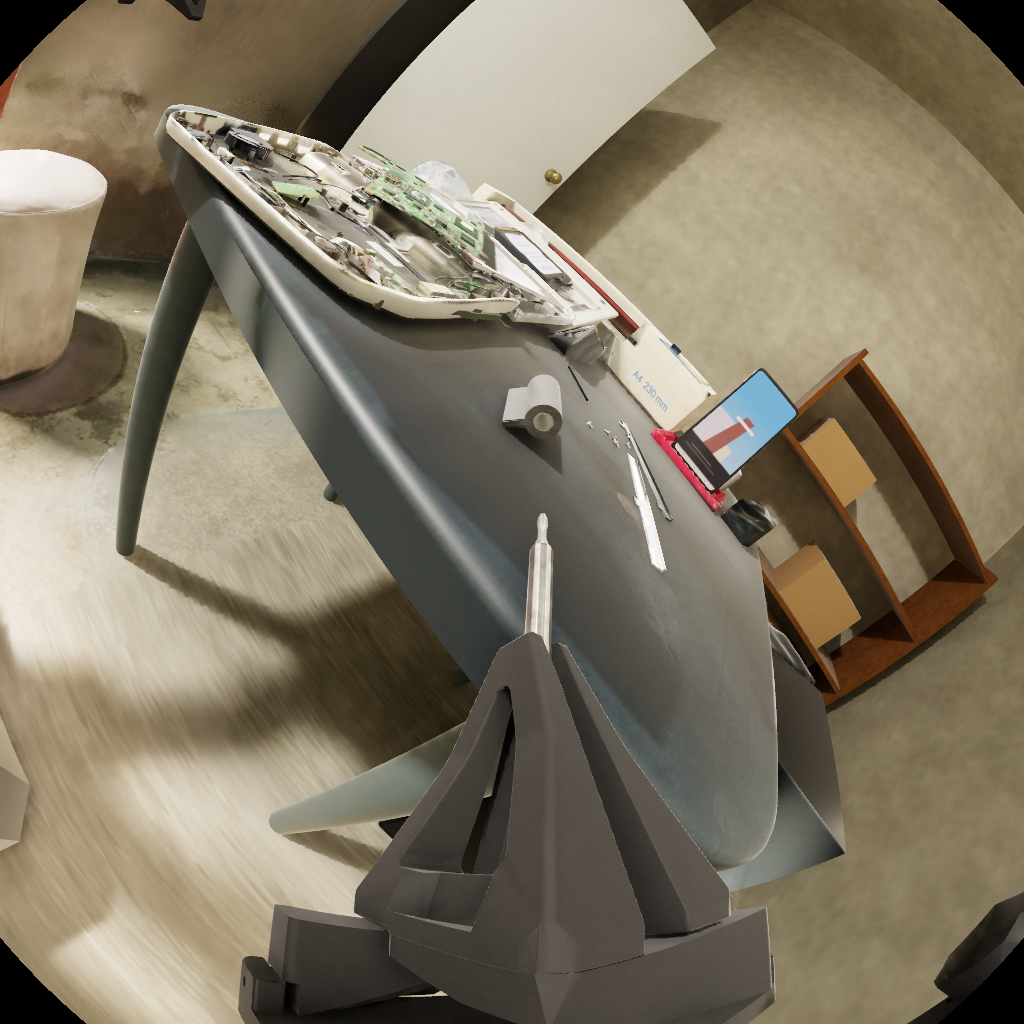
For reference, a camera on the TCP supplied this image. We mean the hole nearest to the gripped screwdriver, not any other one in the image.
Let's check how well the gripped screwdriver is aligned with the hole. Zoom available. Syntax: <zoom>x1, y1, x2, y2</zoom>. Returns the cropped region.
<zoom>430, 390, 700, 660</zoom>
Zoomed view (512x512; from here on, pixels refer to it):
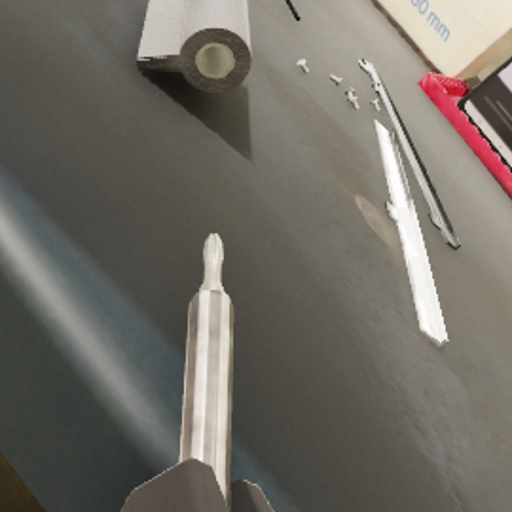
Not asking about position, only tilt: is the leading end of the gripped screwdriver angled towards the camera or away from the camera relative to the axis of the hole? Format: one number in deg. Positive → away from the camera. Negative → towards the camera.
-12
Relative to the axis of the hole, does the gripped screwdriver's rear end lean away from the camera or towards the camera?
away
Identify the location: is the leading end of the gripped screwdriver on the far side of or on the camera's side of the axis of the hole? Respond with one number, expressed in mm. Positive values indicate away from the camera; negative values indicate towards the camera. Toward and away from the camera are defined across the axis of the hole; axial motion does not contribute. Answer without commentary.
-6
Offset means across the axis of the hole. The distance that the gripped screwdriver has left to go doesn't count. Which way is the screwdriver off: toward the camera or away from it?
Toward the camera, 6 mm.
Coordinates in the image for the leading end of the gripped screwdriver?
(213, 235)
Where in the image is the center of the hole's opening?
(215, 60)
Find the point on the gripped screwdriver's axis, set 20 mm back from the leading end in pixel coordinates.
(210, 330)
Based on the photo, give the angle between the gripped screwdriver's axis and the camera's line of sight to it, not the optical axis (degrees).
48
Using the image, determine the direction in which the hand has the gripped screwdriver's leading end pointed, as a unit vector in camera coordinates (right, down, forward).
[0.07, -0.74, 0.67]
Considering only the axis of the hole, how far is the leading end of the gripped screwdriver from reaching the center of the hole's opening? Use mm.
87 mm
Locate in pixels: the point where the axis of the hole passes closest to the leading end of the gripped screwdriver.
(211, 265)
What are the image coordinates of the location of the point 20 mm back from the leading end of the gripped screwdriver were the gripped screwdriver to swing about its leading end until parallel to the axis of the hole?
(212, 311)
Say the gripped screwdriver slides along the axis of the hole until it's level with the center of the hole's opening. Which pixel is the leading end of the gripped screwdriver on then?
(216, 38)
